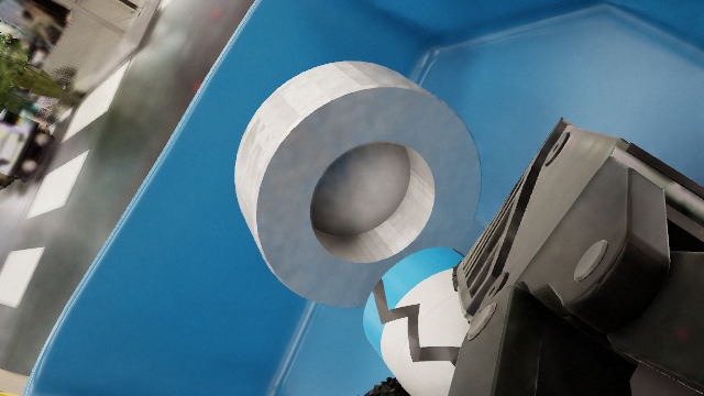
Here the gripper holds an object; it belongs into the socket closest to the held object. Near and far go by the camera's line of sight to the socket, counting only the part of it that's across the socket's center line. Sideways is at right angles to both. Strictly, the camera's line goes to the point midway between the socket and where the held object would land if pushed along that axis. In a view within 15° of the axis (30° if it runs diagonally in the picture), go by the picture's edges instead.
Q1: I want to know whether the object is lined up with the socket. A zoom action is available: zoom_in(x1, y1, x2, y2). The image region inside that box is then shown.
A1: zoom_in(210, 80, 520, 390)
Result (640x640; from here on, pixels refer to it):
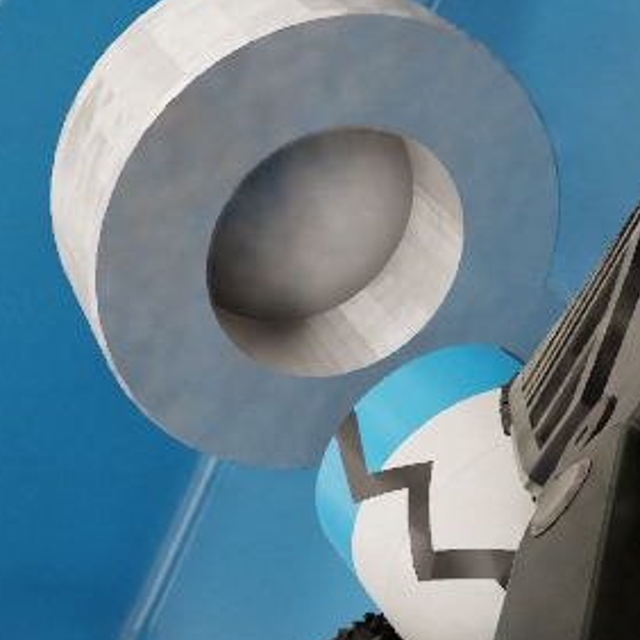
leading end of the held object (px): (432, 455)
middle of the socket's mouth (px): (338, 255)
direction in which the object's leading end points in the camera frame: [-0.43, -0.47, 0.77]
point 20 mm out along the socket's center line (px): (405, 331)
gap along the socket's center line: 30.6 mm
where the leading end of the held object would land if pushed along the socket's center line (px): (327, 323)
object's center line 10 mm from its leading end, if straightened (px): (475, 509)
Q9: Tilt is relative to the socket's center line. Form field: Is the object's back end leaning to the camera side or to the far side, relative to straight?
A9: The back end leans 9° to the far side.
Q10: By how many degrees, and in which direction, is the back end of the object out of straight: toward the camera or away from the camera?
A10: 9°, away from the camera
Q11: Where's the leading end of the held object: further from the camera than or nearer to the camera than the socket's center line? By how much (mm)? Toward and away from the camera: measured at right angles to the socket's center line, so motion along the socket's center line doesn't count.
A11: further, 6.4 mm
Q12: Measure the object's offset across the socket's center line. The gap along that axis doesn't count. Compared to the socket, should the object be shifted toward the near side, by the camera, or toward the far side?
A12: Toward the near side, 6.4 mm.
